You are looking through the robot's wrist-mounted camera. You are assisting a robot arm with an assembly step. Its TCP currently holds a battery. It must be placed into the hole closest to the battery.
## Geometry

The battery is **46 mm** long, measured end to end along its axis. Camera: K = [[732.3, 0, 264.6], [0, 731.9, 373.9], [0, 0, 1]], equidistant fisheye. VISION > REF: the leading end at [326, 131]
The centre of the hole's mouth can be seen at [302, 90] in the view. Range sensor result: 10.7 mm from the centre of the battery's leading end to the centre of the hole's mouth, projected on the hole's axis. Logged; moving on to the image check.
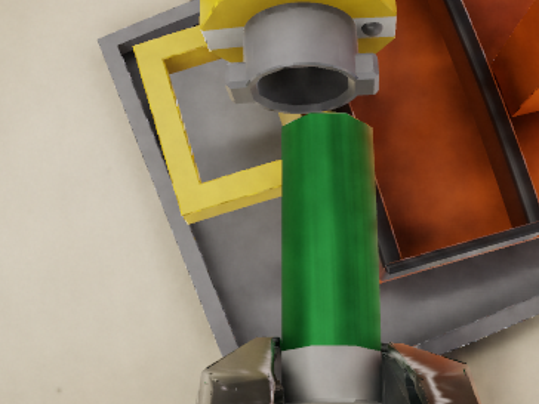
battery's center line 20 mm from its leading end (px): [329, 249]
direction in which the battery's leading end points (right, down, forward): [0.01, -0.99, 0.16]
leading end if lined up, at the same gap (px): [305, 147]
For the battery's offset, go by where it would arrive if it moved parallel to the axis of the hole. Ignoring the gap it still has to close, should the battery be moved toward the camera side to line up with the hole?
No
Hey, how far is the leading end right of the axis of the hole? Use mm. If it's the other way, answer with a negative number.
3.4
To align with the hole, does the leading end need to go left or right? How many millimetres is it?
3.4 mm left
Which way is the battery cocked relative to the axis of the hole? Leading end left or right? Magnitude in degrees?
2° right
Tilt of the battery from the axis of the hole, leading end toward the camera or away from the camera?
away
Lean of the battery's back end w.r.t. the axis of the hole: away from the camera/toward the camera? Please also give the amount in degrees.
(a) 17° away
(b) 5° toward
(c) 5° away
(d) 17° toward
b
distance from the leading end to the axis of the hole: 7.4 mm
